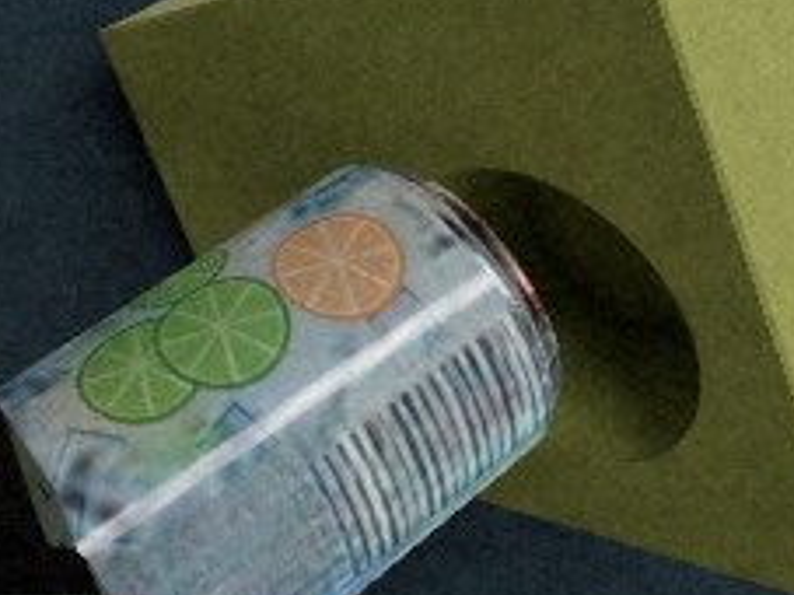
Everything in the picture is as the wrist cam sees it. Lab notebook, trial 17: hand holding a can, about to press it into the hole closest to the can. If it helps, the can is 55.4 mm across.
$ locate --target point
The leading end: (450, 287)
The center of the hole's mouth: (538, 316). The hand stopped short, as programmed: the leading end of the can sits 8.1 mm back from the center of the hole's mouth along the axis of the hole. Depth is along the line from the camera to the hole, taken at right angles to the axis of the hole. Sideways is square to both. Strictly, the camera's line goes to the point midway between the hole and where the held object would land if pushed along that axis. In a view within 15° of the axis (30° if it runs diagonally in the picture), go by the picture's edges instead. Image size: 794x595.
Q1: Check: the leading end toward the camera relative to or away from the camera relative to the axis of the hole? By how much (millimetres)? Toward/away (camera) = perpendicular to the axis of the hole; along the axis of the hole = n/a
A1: Away, 2.6 mm
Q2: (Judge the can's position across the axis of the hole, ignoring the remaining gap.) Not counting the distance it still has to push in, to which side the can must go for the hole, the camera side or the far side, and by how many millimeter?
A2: To the camera side, 2.6 mm.
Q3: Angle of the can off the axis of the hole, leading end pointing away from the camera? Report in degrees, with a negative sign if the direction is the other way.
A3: -11
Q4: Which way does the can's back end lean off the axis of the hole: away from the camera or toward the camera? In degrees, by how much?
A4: Away, 11 degrees
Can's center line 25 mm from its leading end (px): (340, 368)
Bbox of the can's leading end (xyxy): [354, 162, 565, 413]
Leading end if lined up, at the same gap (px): (510, 342)
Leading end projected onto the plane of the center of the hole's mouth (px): (478, 264)
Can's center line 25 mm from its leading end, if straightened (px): (354, 366)
